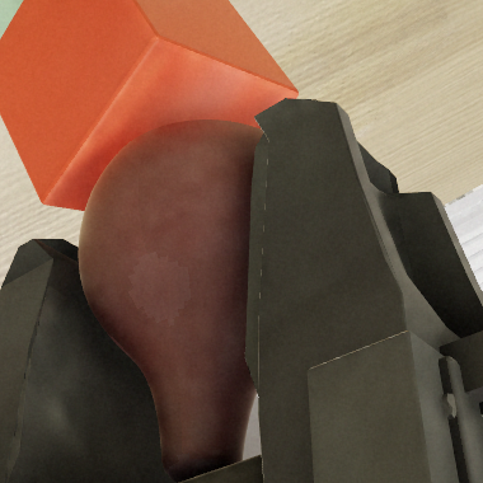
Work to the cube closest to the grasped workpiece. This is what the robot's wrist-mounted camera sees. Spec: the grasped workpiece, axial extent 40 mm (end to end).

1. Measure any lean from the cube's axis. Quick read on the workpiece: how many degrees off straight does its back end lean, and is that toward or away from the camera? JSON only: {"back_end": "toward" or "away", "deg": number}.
{"back_end": "toward", "deg": 11}

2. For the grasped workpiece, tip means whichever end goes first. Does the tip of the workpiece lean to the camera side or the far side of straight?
It leans to the far side, by 11°.

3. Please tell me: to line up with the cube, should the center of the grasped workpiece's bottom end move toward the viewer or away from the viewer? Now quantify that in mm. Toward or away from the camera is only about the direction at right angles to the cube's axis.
0.3 mm toward

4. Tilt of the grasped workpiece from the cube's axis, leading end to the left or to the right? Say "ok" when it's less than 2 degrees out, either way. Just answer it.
Right

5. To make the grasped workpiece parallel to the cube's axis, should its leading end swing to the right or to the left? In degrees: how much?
25 degrees left
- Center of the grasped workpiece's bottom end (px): [209, 193]
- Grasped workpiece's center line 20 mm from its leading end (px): [205, 322]
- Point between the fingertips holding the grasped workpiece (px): [211, 215]
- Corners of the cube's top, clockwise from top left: [156, 38], [307, 88], [193, 229], [39, 207]
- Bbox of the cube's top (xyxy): [39, 38, 307, 229]
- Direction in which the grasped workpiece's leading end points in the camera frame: [0.02, -0.77, 0.64]
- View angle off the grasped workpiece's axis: 50 degrees
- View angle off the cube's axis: 52 degrees
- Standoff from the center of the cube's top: 9.4 mm
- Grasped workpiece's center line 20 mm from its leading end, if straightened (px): [281, 309]
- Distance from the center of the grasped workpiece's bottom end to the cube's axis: 0.4 mm
